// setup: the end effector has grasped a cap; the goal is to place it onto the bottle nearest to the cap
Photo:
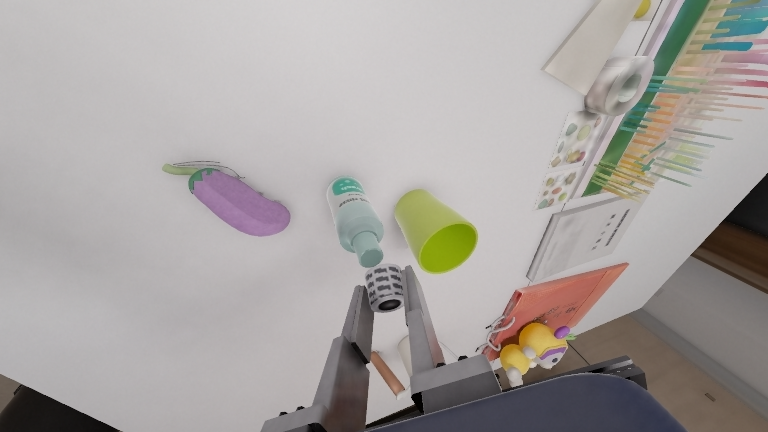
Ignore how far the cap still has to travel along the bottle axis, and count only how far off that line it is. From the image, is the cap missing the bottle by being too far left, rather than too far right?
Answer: No

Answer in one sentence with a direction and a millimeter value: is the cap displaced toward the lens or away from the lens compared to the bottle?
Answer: It is displaced 2 mm away from the lens.

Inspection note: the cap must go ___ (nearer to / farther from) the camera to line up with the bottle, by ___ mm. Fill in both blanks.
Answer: Nearer to, 2 mm

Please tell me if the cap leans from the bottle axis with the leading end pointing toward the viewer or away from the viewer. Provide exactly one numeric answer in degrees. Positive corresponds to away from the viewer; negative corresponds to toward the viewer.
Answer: -9

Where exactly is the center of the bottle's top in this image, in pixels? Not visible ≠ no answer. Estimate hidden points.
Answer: (371, 258)

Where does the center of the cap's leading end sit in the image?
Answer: (383, 274)

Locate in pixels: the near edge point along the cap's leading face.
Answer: (378, 264)

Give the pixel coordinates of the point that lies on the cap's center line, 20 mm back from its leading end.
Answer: (388, 300)

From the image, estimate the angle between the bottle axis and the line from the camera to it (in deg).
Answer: 45°

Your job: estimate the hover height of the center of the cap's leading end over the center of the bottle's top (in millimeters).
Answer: 18 mm

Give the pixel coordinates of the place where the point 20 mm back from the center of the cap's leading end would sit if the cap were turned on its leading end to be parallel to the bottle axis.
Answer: (392, 296)

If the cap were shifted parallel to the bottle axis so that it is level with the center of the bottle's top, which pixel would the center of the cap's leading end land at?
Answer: (376, 258)

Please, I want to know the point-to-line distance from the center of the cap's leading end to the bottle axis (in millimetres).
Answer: 4 mm
